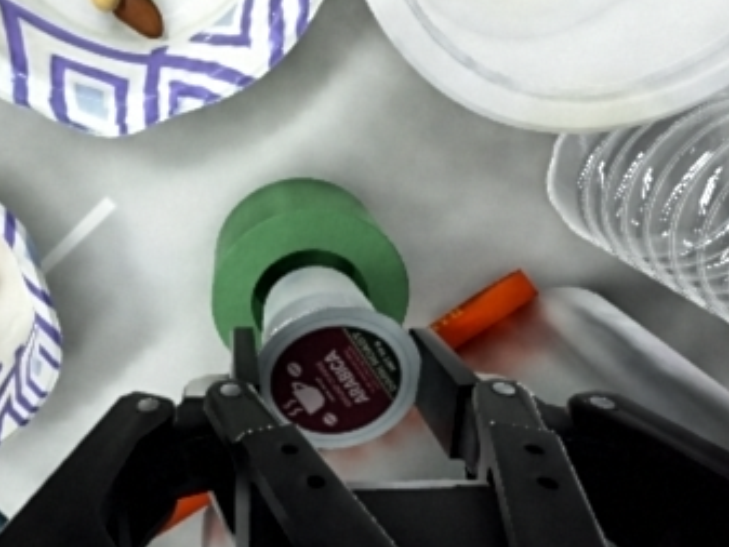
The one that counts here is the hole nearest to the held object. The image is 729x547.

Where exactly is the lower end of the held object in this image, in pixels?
(312, 309)
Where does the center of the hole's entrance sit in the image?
(309, 303)
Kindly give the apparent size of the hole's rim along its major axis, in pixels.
119 px
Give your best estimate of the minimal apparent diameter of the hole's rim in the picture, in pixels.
103 px
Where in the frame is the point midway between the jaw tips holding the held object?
(327, 353)
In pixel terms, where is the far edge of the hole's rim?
(323, 351)
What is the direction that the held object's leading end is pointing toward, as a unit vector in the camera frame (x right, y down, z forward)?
[0.00, -0.39, 0.92]
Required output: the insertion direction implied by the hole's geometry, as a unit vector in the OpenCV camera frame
[0.01, -0.39, 0.92]
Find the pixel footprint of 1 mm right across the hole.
2.7
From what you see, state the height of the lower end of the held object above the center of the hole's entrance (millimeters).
1.2 mm
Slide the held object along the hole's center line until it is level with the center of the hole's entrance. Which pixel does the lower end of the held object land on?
(312, 308)
